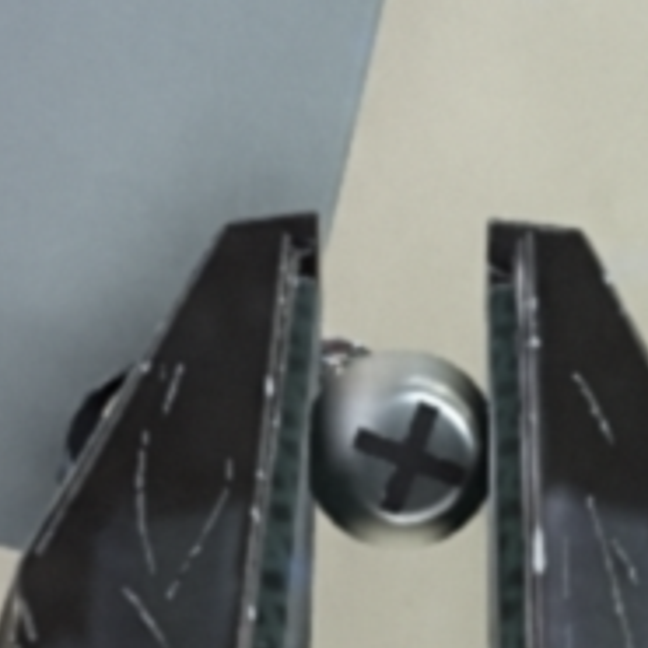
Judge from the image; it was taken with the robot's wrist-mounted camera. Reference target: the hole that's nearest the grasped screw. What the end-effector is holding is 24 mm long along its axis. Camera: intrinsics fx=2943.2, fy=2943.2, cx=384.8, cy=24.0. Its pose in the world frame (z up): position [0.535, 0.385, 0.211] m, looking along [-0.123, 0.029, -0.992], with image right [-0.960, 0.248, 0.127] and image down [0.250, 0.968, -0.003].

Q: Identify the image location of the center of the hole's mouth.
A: (156,460)
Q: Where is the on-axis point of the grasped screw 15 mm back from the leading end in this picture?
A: (376,425)
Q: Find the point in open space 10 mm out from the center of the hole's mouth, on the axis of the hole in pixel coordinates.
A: (168,495)
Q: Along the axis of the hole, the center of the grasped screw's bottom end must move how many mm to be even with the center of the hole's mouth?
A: Unclear when looking along the axis: roughly 0 to 10 mm. A side view would help.
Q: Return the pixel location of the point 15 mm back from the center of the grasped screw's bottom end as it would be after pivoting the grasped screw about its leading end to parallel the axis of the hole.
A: (373,427)
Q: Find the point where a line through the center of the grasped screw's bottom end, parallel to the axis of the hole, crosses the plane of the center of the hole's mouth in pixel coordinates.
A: (328,378)
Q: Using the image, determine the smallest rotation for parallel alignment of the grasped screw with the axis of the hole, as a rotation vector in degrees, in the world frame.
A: [0, 0, 0]
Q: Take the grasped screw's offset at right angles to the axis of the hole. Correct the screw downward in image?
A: Yes
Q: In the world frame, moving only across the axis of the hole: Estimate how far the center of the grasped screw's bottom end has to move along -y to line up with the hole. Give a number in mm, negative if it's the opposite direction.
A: -1.5
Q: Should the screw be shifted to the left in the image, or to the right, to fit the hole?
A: It should be shifted to the left.
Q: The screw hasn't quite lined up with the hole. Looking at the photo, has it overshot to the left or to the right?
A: It has overshot to the right.
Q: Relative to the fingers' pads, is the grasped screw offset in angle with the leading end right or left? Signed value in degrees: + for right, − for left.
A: -9
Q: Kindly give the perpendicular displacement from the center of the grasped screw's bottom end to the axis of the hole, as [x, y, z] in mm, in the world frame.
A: [8.3, 1.5, 0.0]
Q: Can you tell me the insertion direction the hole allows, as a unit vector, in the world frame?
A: [0.00, 0.00, -1.00]
